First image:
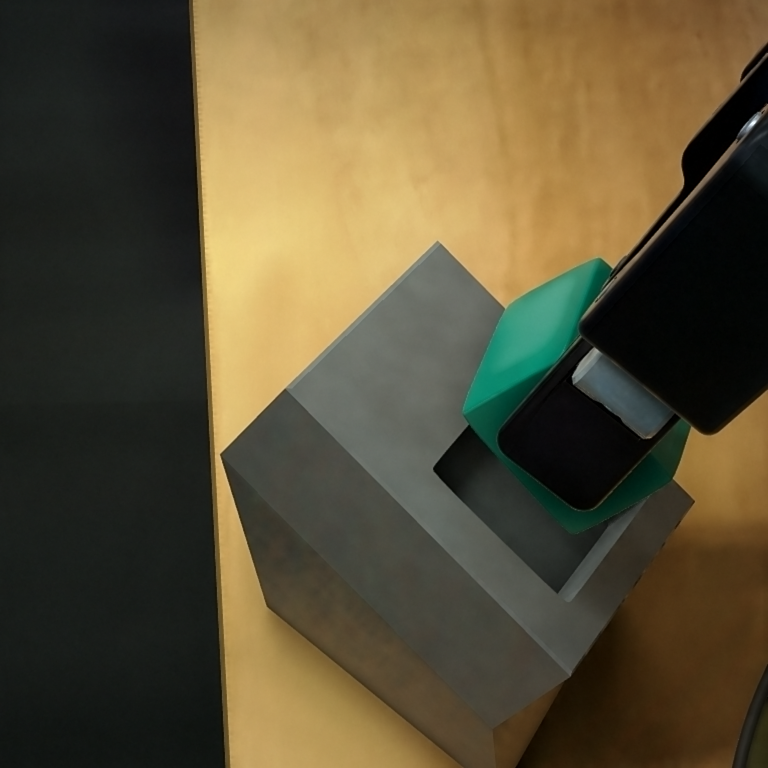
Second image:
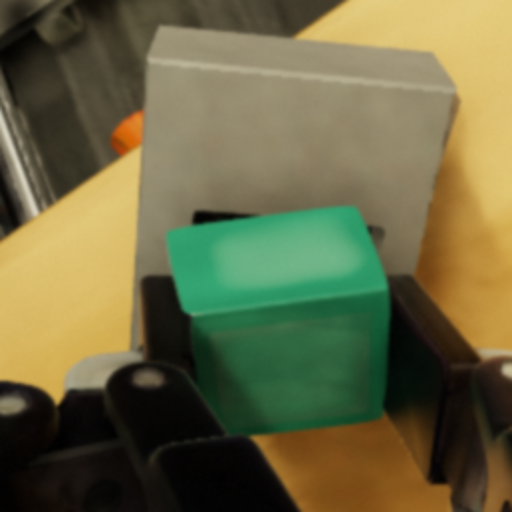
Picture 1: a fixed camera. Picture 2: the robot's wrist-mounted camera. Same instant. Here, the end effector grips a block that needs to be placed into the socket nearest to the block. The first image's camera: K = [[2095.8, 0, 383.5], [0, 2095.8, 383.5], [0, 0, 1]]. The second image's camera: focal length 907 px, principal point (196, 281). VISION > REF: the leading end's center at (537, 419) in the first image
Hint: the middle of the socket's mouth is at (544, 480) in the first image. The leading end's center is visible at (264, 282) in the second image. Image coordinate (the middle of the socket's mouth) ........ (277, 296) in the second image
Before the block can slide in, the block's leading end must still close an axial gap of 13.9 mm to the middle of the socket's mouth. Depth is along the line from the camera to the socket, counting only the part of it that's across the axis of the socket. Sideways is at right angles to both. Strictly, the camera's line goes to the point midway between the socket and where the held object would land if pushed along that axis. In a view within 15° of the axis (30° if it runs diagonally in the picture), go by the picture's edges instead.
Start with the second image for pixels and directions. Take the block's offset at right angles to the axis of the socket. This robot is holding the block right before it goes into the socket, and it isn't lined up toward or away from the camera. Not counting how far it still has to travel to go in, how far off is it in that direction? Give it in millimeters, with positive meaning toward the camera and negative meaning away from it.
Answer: +10.9 mm
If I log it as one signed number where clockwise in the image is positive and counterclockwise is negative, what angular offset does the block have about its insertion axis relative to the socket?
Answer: -10°
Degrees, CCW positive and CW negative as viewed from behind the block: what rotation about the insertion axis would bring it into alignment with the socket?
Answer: -10°
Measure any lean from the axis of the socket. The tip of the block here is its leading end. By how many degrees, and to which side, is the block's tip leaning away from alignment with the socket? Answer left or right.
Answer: 6 degrees, left
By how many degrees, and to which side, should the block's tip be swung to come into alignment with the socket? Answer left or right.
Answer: 6 degrees, right
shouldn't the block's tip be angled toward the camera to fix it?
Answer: no
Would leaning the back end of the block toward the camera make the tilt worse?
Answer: No
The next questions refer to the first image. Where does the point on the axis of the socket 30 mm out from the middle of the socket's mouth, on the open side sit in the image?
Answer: (636, 406)
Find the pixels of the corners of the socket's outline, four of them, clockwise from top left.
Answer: (523, 362), (652, 492), (567, 607), (428, 467)
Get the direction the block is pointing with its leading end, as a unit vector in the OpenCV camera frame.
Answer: [-0.71, 0.39, 0.58]
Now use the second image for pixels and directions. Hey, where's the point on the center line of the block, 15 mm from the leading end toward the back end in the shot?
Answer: (275, 337)
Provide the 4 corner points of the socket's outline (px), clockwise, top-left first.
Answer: (192, 207), (386, 227), (355, 377), (179, 359)
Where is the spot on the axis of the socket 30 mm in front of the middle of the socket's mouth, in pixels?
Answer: (281, 376)
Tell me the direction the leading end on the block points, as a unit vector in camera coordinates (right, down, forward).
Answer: [-0.07, -0.66, 0.75]
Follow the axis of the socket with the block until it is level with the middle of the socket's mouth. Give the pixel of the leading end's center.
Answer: (264, 250)
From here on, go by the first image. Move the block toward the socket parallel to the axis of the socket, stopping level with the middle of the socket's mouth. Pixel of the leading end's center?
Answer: (496, 454)
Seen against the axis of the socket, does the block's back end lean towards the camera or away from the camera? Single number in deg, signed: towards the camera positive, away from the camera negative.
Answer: -10
